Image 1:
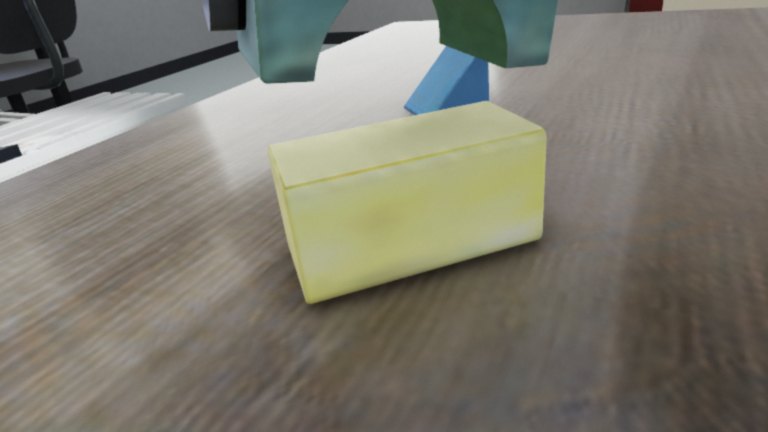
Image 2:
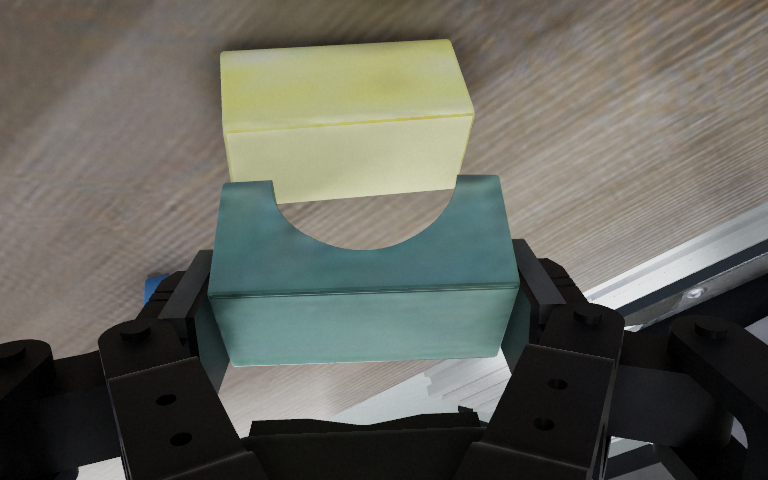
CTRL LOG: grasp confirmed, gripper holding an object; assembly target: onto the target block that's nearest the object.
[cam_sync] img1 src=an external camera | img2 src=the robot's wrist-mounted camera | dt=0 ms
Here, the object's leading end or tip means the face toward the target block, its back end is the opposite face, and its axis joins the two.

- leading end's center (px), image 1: [391, 58]
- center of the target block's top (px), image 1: [400, 136]
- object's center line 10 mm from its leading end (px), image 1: [393, 9]
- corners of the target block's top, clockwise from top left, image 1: [262, 144], [486, 98], [551, 127], [281, 188]
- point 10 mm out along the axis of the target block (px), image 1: [396, 93]
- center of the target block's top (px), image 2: [350, 164]
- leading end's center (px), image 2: [361, 220]
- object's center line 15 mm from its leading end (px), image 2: [362, 272]
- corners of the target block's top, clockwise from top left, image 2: [219, 132], [477, 113], [458, 191], [235, 211]
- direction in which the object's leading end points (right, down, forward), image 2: [-0.04, -0.79, 0.61]
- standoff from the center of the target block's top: 17.5 mm
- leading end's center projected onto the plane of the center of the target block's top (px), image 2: [351, 164]
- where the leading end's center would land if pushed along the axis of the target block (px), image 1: [399, 136]

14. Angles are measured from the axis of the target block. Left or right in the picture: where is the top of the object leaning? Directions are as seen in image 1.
Right

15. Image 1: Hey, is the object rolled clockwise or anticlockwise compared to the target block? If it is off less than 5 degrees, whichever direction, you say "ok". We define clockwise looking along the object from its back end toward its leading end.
ok

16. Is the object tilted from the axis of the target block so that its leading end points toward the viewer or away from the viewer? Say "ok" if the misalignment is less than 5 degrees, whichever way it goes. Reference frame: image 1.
ok
